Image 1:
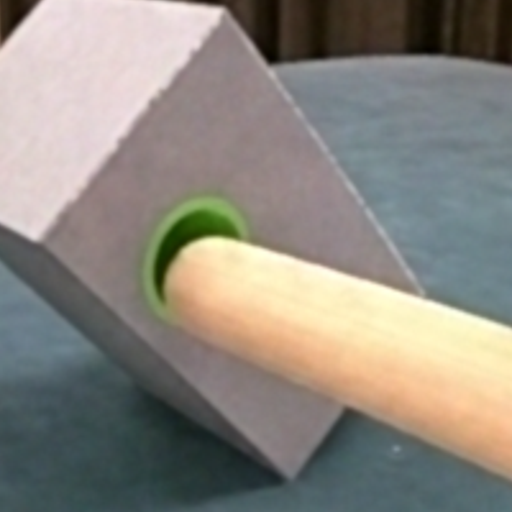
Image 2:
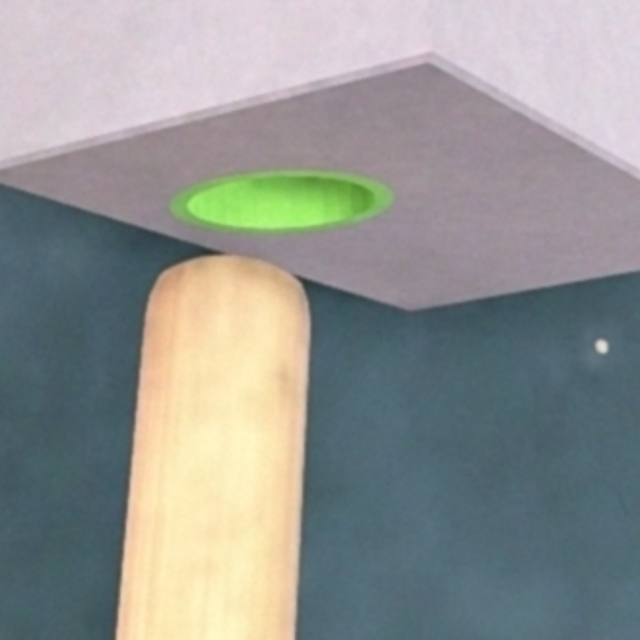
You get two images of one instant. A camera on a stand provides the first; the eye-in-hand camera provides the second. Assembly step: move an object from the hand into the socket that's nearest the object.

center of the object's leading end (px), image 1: [199, 283]
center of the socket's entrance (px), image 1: [198, 263]
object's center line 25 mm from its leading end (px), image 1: [291, 316]
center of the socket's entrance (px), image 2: [282, 203]
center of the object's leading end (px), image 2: [231, 272]
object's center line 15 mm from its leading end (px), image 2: [219, 426]
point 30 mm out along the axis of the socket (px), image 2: [295, 521]
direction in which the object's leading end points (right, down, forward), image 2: [0.03, -0.86, 0.50]
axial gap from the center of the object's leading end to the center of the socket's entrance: 6.8 mm
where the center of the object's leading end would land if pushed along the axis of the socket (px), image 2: [229, 204]
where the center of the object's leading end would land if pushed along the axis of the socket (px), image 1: [173, 271]
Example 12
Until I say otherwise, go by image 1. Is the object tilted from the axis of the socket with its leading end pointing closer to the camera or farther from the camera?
farther
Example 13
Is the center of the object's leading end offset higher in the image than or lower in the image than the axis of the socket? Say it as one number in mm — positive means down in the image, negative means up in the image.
2.8
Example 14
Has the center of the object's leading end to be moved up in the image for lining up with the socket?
yes
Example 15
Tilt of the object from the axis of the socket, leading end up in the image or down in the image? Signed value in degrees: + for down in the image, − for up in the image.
3.2
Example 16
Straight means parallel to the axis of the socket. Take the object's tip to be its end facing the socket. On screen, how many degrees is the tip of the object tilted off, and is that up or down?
3.2°, down
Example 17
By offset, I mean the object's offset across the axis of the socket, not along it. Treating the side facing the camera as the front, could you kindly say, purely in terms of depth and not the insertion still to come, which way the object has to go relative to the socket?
Toward the back
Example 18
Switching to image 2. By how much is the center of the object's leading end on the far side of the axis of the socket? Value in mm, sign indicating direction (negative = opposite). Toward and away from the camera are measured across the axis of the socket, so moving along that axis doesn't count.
-0.5
